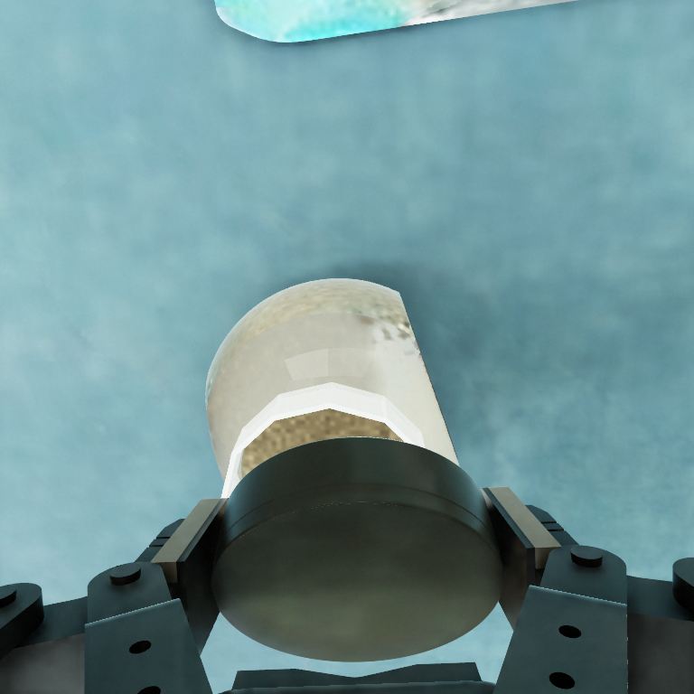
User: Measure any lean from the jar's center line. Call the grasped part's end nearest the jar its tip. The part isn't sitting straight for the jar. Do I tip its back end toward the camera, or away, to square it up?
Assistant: Toward
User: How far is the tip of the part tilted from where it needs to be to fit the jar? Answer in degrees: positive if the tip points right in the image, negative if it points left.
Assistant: -2°
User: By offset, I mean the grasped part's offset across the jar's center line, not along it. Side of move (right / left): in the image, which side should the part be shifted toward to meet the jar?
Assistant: Left
